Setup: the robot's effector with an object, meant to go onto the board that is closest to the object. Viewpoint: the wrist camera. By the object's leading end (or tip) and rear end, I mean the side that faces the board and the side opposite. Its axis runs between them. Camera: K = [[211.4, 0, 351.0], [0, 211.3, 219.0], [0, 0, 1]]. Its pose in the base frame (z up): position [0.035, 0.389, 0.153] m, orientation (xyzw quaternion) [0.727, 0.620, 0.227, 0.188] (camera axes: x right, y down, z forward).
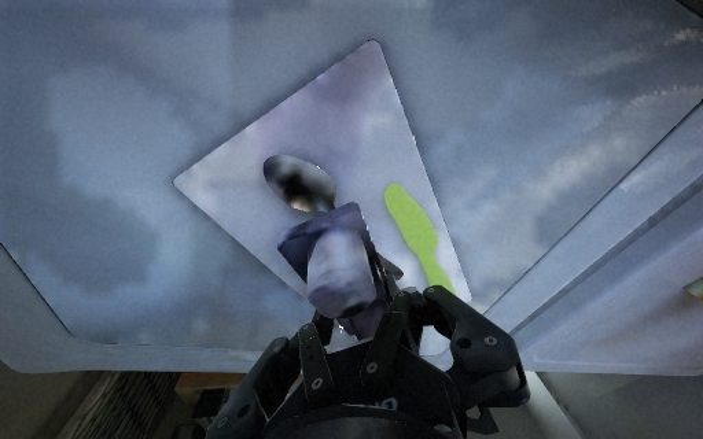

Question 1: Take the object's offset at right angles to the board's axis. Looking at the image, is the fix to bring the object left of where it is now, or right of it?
The fix is to bring it right.
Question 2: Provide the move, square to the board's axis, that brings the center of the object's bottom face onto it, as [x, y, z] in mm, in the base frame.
[-1.4, 13.1, 0.0]
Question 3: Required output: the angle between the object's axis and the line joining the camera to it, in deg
51°
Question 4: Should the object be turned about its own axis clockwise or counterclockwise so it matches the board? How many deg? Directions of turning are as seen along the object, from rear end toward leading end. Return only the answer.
Counterclockwise, 9°
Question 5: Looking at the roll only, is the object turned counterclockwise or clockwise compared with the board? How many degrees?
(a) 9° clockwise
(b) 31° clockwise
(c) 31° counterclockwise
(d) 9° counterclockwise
a
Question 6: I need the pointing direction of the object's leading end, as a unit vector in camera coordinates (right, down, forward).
[-0.12, -0.57, 0.81]
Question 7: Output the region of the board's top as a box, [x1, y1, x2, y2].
[164, 34, 473, 344]
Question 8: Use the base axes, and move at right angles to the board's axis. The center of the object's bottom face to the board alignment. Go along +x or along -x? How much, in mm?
-x, 1 mm
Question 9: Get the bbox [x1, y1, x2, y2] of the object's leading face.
[274, 200, 401, 327]
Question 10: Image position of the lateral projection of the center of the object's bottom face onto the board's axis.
(366, 275)
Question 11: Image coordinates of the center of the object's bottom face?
(351, 279)
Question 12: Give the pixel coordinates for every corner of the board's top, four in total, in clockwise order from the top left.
(164, 183), (377, 34), (473, 300), (357, 344)
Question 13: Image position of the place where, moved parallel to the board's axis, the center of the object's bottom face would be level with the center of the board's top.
(349, 262)
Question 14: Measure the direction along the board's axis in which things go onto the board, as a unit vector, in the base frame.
[0.00, 0.00, -1.00]
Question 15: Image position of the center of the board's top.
(363, 258)
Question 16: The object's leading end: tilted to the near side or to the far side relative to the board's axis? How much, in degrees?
Near side, 1°
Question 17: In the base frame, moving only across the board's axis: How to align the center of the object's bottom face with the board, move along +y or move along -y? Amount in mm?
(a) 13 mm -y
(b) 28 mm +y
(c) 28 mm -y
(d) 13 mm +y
d
